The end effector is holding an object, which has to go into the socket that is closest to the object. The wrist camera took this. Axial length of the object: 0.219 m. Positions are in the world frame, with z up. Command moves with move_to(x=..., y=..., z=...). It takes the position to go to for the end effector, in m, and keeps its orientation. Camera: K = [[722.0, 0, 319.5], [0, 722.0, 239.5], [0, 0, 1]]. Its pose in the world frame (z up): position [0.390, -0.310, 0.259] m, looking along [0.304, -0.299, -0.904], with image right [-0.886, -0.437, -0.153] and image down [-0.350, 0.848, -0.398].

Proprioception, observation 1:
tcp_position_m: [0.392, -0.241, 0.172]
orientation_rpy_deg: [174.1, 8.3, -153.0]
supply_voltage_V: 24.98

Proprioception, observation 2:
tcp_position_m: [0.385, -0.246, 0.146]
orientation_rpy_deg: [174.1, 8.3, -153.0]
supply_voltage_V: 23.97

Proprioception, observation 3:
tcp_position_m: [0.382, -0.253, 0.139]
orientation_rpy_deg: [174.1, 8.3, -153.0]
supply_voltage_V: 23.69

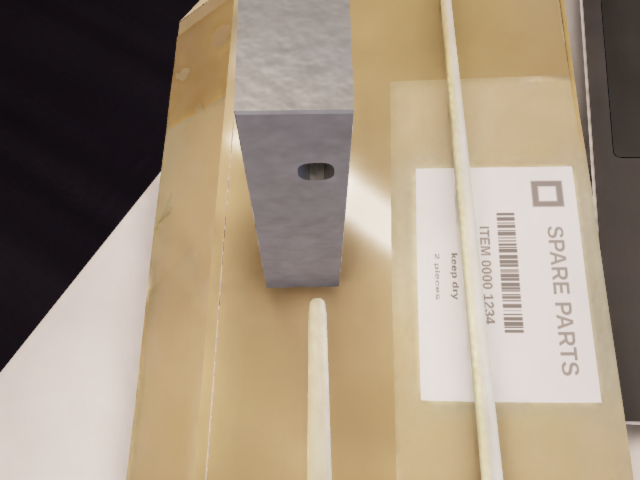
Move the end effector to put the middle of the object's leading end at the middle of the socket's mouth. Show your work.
Now at [0.382, -0.253, 0.139]
Move by [0.013, -0.026, 0.002]
x: 0.382 + 0.013 = 0.395
y: -0.253 - 0.026 = -0.279
z: 0.139 + 0.002 = 0.141
=> move_to(x=0.395, y=-0.279, z=0.141)
